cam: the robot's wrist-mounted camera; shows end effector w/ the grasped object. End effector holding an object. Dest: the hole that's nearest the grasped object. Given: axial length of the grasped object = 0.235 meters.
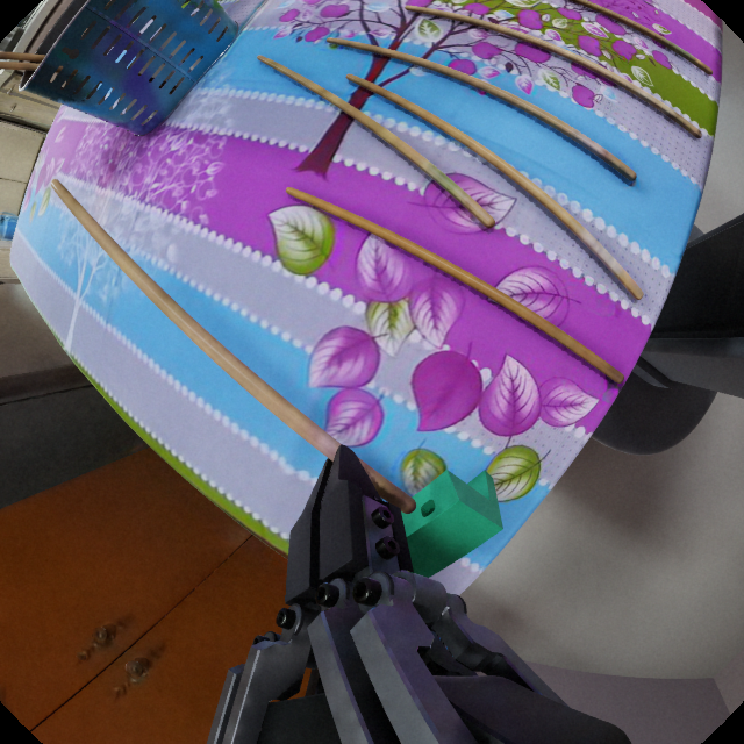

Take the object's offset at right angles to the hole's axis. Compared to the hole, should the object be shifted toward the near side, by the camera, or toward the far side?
Toward the far side, 2 mm.
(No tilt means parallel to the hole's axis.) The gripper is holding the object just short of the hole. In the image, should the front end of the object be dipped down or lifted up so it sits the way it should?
up
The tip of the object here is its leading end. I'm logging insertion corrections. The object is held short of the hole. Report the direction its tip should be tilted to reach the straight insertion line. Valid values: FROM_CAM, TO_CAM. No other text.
FROM_CAM
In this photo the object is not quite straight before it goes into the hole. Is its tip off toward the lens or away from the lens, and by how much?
Toward the lens, 11°
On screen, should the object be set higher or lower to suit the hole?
higher
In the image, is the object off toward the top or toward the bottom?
Bottom
